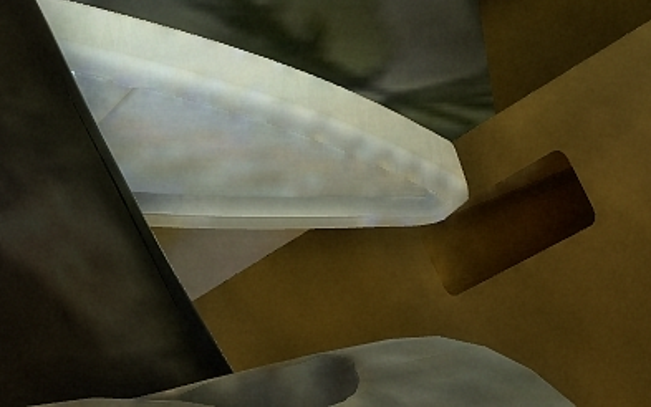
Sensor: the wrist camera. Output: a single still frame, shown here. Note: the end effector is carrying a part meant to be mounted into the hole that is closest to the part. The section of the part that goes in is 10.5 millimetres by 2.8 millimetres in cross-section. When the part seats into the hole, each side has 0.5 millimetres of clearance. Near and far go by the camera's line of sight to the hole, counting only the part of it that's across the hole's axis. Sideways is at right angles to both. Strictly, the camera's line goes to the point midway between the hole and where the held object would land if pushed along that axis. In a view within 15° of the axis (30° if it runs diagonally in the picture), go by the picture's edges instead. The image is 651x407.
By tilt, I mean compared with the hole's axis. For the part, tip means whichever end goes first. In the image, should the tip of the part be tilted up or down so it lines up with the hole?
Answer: up

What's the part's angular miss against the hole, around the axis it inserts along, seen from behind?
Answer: 10 degrees counterclockwise

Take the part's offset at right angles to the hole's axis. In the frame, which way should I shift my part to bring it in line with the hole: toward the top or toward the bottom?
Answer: bottom

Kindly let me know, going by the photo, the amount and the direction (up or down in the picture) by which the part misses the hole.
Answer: Up, 2.6 mm
